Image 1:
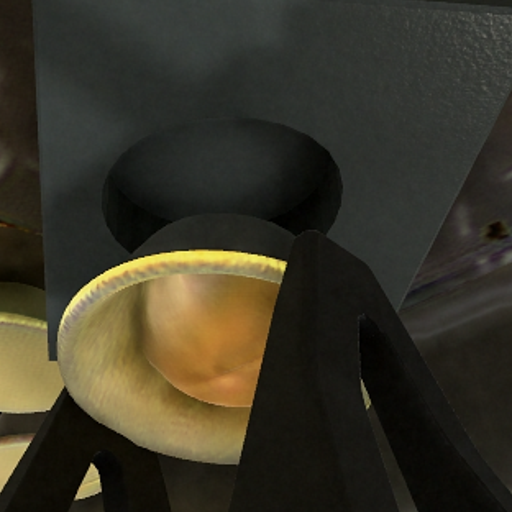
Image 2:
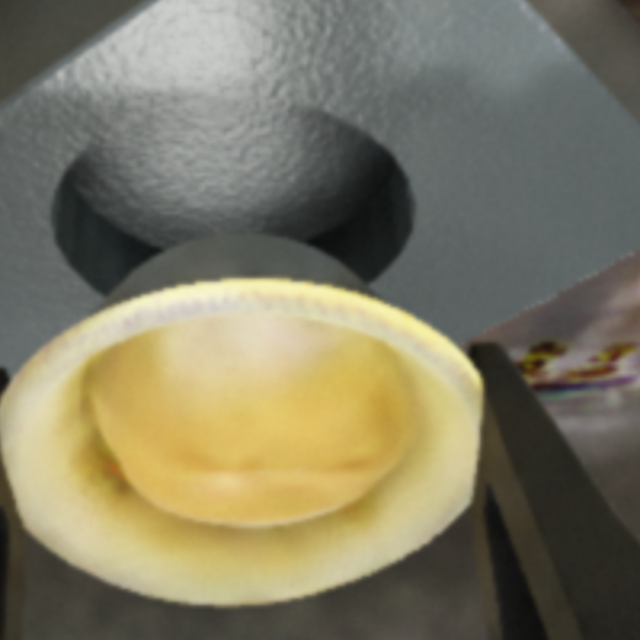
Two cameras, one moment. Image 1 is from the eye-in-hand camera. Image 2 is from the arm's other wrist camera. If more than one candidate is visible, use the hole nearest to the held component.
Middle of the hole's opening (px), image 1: [223, 206]
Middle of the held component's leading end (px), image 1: [227, 276]
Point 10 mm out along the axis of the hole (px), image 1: [224, 247]
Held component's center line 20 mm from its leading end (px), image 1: [218, 365]
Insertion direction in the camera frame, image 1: [0.00, -0.81, 0.59]
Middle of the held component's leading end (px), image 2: [240, 331]
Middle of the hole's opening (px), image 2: [233, 226]
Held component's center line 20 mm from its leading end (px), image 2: [243, 458]
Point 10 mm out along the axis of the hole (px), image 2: [234, 287]
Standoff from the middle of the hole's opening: 17.0 mm
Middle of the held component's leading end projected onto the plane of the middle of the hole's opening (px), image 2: [237, 225]
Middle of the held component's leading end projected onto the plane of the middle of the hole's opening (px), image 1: [224, 204]
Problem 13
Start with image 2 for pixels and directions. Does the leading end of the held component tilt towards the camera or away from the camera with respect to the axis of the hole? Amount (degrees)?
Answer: Away, 9 degrees
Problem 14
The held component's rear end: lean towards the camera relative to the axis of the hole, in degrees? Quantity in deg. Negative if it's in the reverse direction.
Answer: 9
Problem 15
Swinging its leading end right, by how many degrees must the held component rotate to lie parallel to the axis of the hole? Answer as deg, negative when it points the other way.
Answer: 0
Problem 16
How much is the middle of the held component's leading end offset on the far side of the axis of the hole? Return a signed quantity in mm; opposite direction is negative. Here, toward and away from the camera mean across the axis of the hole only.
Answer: -0.3
